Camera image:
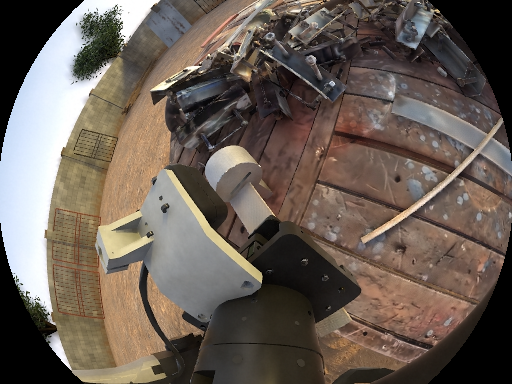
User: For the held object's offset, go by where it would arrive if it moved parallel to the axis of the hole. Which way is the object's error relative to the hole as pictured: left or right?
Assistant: Left
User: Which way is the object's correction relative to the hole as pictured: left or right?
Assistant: Right
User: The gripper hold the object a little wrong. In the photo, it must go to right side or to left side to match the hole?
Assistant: Right side
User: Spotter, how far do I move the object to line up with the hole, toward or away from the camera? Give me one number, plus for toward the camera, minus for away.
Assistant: +10.3 mm
